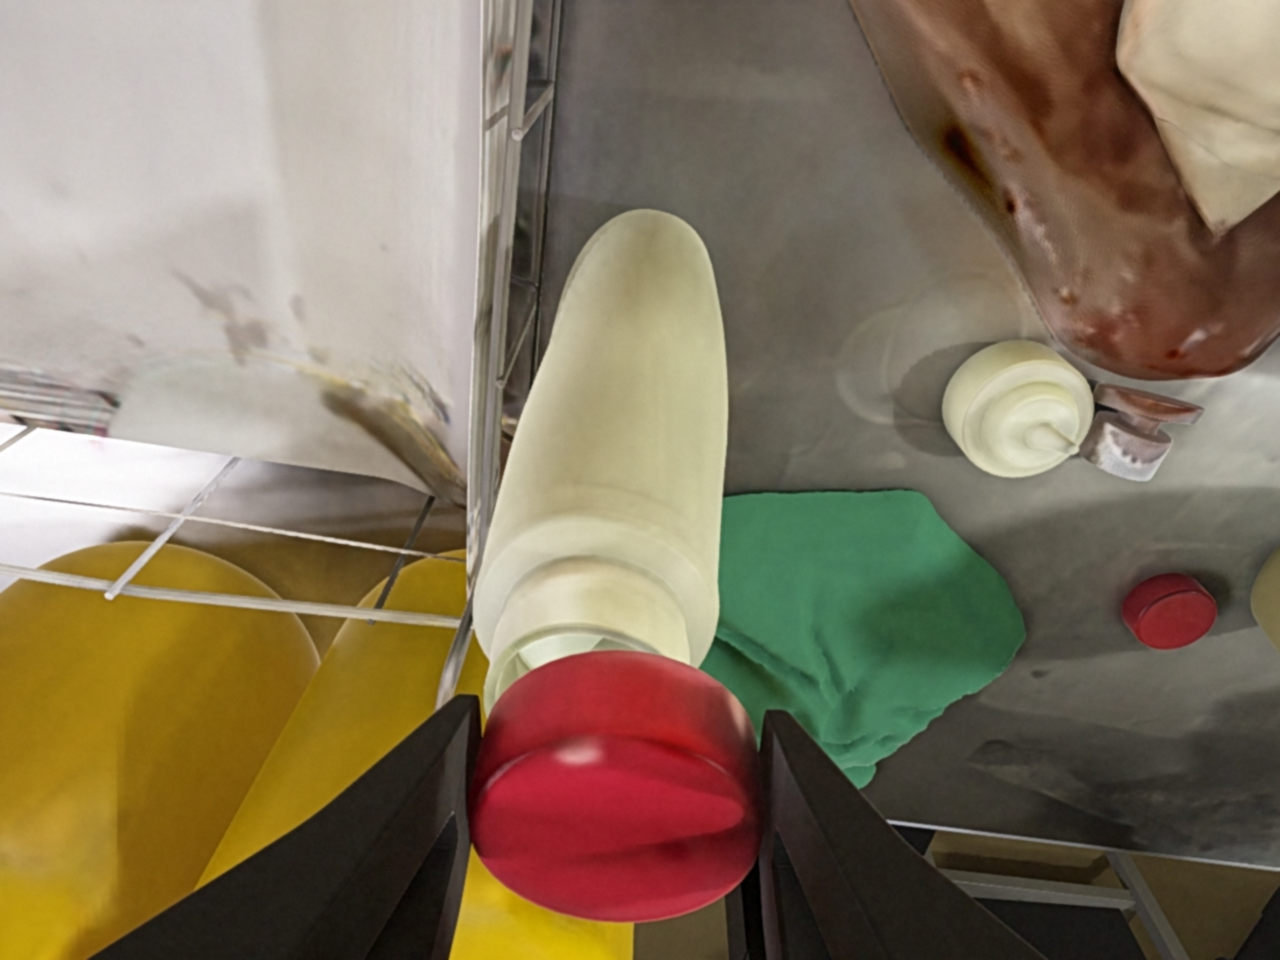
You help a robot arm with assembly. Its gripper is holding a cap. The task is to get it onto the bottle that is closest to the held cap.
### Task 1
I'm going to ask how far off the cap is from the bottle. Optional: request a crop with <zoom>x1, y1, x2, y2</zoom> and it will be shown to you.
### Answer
<zoom>420, 420, 930, 930</zoom>
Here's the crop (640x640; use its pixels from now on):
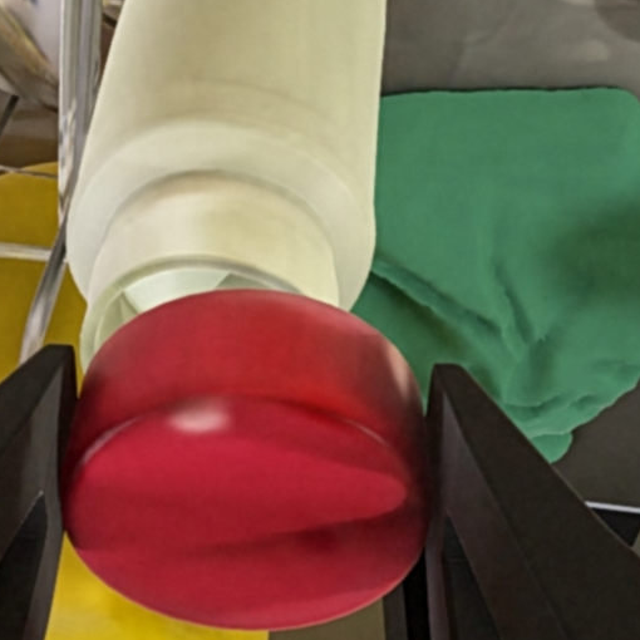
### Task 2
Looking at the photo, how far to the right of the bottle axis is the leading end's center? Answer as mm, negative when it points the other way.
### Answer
6.0
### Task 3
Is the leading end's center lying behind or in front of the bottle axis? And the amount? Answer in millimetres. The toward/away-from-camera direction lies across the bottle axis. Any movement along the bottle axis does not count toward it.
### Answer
6.4 mm in front
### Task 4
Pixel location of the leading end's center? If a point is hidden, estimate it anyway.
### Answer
(251, 417)
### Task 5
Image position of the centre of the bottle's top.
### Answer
(206, 358)
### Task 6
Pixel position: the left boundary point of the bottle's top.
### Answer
(76, 347)
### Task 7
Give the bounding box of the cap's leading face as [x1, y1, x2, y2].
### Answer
[80, 287, 422, 526]
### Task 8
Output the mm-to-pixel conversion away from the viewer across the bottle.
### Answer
5.8
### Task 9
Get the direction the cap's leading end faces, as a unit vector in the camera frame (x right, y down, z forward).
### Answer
[0.03, -0.50, 0.87]
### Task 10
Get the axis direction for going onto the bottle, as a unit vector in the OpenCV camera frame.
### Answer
[0.03, -0.48, 0.88]
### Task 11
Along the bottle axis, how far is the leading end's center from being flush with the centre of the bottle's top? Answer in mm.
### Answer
14.7 mm
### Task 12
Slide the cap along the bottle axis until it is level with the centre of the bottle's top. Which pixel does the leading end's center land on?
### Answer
(256, 324)
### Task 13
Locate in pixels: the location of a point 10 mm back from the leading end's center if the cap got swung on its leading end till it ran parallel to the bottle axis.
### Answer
(246, 493)
